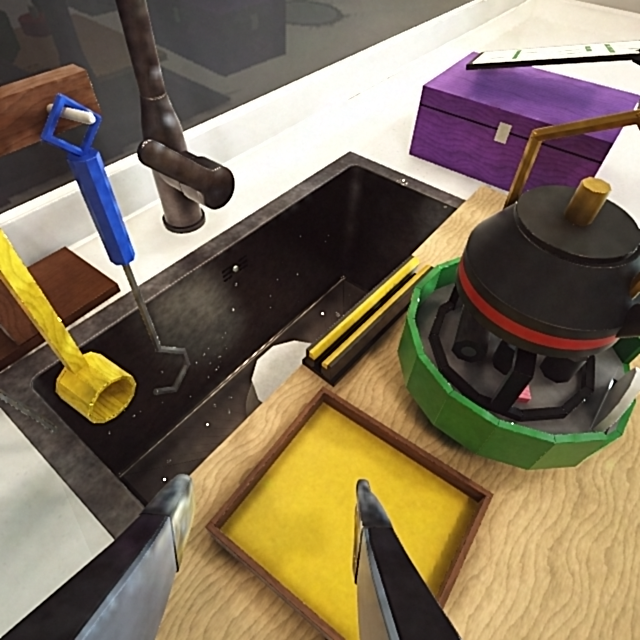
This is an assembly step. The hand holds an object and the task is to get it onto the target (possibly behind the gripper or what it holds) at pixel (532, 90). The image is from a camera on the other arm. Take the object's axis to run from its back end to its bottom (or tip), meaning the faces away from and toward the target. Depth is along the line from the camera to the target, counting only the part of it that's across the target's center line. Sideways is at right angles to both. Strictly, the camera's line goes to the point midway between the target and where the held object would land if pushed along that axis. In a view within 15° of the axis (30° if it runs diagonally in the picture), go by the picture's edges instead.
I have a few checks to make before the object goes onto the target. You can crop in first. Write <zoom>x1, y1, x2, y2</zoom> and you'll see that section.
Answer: <zoom>310, 0, 640, 330</zoom>
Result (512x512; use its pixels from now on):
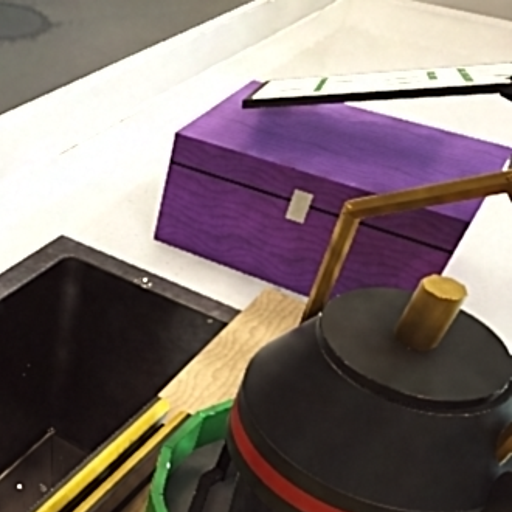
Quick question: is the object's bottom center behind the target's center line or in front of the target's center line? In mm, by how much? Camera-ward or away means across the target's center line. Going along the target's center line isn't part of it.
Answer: Hard to tell from this view: probably between 17.0 mm in front and 3.0 mm in front. A closer look or another angle would help.
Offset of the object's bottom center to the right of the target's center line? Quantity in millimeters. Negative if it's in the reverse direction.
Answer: 15.6
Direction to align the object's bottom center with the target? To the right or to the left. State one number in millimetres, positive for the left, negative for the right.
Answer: 15.6
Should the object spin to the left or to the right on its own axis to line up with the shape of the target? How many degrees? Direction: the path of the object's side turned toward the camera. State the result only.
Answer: 12° left
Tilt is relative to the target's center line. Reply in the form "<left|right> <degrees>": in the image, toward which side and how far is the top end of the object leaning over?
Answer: left 13
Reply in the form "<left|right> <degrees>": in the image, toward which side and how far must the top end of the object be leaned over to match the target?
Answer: right 13
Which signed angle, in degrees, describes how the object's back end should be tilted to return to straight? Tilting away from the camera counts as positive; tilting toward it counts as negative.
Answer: -10°
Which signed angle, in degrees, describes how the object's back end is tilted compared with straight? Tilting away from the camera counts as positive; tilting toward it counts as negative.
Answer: +10°
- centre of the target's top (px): (345, 139)
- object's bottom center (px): (388, 89)
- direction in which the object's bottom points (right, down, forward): [0.10, 0.81, 0.58]
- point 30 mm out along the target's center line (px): (361, 98)
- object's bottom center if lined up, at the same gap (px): (368, 81)
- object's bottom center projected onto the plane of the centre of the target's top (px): (364, 147)
